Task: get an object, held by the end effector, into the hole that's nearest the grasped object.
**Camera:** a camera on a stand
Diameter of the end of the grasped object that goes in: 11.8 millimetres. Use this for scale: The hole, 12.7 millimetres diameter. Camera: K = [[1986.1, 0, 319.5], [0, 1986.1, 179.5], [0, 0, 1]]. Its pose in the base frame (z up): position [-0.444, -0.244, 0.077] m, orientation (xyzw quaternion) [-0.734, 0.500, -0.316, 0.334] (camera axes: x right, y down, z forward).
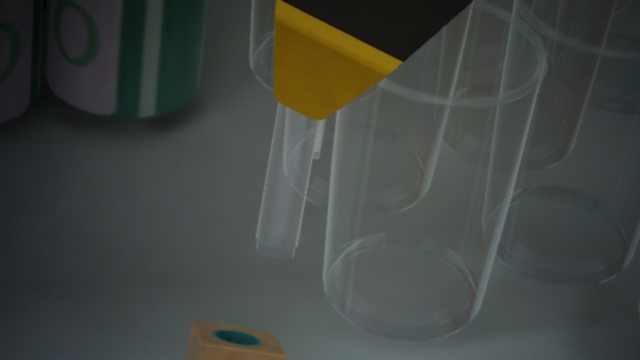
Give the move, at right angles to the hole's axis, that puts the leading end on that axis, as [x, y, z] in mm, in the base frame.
[1.0, 6.0, -0.8]
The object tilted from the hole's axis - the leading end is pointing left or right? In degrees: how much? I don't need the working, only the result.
2 degrees right
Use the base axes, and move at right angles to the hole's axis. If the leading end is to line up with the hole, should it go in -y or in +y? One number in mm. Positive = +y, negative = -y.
6
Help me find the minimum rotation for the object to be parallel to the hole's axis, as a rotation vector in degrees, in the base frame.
[1, 4, -1]
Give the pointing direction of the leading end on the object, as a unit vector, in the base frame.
[-0.36, -0.06, -0.93]
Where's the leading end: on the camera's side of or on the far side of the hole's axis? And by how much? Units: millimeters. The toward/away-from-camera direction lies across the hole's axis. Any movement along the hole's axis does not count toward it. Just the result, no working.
2 mm to the camera's side
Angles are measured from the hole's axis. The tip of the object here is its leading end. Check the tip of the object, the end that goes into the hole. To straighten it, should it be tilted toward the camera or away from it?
Toward the camera
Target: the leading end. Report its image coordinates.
[274, 252]
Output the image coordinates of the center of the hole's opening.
[237, 337]
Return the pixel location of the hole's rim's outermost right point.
[259, 342]
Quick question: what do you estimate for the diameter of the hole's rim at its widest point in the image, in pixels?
45
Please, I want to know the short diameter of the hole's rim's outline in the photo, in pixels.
12
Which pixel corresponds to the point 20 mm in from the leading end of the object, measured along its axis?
[286, 183]
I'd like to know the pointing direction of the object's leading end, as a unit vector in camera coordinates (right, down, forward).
[-0.17, 0.96, 0.24]
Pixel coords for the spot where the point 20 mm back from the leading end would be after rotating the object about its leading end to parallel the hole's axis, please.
[288, 183]
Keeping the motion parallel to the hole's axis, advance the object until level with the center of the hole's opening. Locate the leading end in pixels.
[256, 343]
